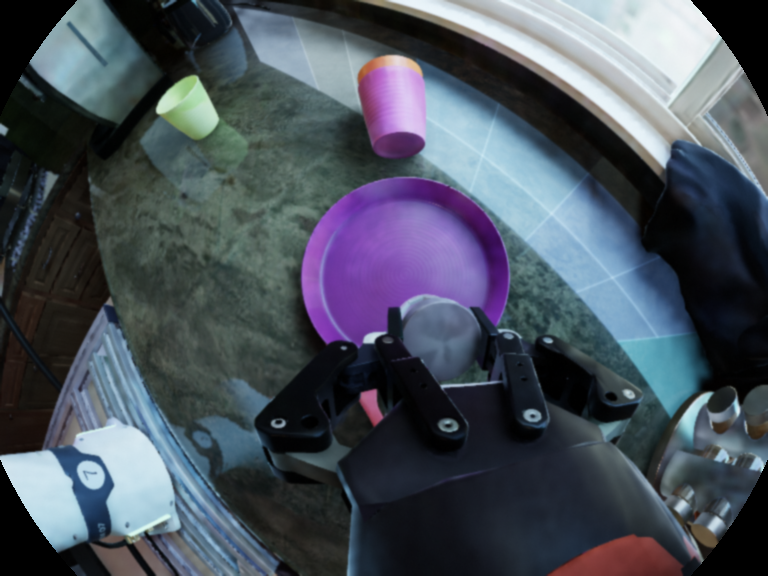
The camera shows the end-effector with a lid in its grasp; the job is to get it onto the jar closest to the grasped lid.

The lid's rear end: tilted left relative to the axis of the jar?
no
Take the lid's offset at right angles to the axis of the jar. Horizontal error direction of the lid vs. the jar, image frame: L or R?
R
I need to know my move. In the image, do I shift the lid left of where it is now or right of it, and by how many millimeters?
Left of it, 4.6 mm
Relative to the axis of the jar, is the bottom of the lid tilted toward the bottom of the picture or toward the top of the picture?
up
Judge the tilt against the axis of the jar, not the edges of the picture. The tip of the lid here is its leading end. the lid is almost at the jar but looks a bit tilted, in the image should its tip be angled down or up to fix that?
its tip should be angled down.
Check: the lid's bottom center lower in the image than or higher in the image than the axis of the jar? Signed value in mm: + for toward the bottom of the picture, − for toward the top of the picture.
6.1
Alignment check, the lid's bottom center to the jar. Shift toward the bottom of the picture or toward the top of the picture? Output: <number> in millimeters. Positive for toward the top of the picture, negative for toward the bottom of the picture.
6.1
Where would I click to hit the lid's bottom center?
[437, 335]
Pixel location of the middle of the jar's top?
[427, 326]
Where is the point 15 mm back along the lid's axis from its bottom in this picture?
[442, 343]
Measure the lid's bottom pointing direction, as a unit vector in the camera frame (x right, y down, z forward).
[0.00, -0.09, 1.00]
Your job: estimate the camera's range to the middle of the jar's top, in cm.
17.0 cm
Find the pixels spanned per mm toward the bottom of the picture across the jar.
1.7
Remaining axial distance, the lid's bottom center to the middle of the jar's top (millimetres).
Hard to tell when looking along the axis: about 0 to 12 mm. A look from the side would help.
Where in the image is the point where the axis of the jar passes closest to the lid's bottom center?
[428, 325]
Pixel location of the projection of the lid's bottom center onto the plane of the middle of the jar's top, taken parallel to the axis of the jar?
[435, 336]
